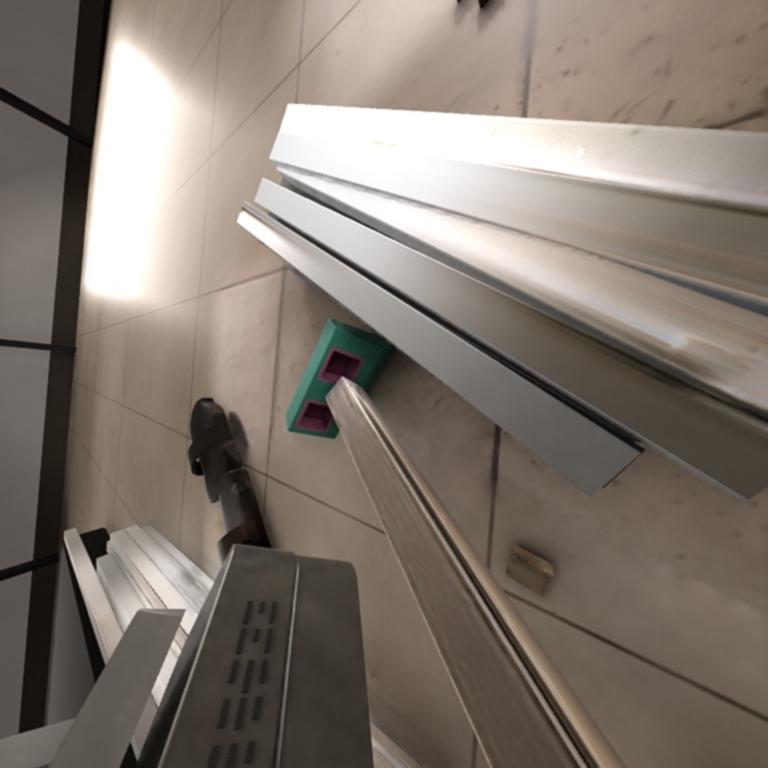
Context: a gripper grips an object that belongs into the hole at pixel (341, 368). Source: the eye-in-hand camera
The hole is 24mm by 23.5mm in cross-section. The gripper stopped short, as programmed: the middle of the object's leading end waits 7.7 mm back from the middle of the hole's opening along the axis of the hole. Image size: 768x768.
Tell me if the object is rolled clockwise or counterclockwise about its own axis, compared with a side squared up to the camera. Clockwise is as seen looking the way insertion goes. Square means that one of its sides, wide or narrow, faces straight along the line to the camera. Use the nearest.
Counterclockwise

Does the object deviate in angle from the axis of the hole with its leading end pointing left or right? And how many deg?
Left, 2 degrees

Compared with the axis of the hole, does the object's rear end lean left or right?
Right

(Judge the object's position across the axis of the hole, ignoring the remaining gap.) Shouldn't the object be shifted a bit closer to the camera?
Yes

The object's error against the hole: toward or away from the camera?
Away

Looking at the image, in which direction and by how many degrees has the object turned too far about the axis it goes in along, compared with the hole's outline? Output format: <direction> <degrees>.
clockwise 13

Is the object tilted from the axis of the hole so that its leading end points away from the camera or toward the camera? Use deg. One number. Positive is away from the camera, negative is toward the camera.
-3

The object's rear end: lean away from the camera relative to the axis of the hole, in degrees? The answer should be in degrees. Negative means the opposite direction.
3

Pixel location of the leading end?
x=344, y=393

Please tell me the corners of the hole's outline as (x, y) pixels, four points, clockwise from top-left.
x=333, y=350, x=361, y=360, x=348, y=385, x=321, y=377

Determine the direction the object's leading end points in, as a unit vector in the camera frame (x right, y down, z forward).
[-0.42, -0.50, 0.76]

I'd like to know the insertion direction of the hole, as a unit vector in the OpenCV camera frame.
[-0.38, -0.48, 0.79]

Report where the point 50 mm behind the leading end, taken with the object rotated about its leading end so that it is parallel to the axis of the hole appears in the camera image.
x=364, y=433

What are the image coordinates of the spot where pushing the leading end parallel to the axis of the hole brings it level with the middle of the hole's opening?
x=342, y=388
